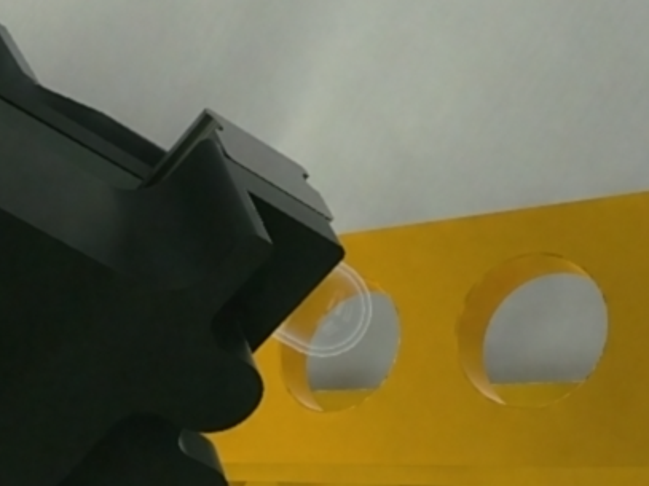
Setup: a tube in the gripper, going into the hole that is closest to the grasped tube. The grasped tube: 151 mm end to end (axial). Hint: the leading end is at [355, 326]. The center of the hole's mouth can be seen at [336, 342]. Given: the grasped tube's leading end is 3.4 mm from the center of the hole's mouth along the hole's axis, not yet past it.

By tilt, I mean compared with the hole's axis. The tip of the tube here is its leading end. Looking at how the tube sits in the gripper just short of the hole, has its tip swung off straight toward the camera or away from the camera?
Its tip has swung 12° toward the camera.
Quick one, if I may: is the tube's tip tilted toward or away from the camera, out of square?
Toward
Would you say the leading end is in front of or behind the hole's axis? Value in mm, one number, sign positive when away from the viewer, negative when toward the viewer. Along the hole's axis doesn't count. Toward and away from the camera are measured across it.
-5
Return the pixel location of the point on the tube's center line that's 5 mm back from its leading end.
[332, 313]
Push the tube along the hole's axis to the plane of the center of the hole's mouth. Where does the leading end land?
[368, 333]
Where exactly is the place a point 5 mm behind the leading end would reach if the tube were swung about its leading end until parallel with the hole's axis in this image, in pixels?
[336, 315]
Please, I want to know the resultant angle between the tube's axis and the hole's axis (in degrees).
12
